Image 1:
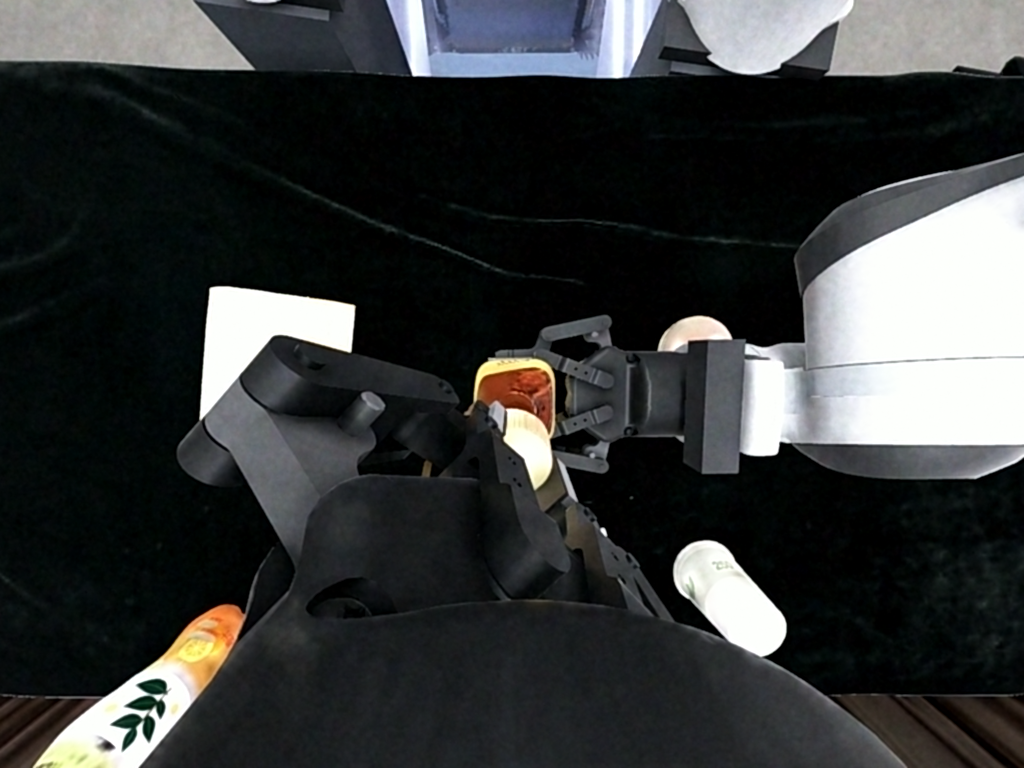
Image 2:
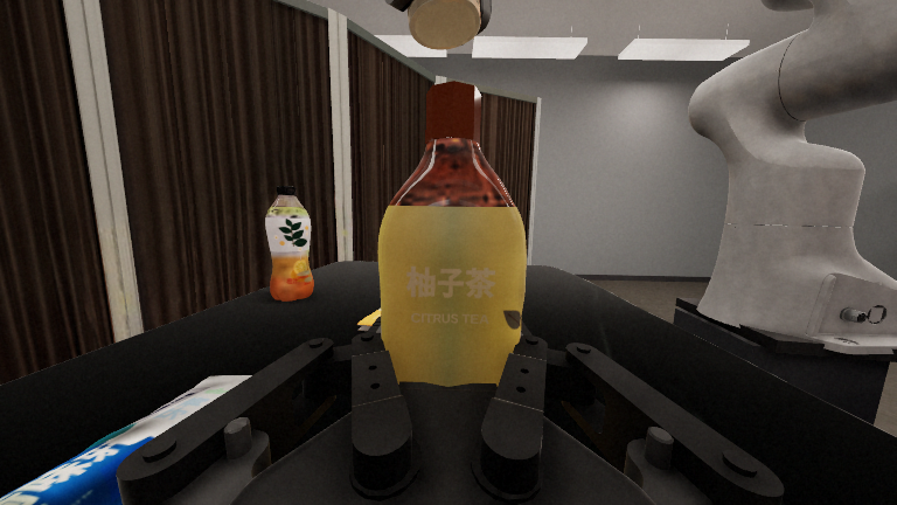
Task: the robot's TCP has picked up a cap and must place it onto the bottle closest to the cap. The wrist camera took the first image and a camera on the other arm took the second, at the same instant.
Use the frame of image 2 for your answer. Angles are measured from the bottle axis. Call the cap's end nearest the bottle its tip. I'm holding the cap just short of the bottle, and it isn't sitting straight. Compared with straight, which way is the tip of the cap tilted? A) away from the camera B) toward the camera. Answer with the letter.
B
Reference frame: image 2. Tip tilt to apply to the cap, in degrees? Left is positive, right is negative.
+7°
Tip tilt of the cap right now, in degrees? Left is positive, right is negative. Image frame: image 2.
-7°
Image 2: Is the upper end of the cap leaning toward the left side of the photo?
Yes
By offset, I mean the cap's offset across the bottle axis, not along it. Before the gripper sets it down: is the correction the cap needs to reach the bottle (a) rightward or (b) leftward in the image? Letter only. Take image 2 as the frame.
a
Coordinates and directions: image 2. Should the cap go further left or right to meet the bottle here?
right
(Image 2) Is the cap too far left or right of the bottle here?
left
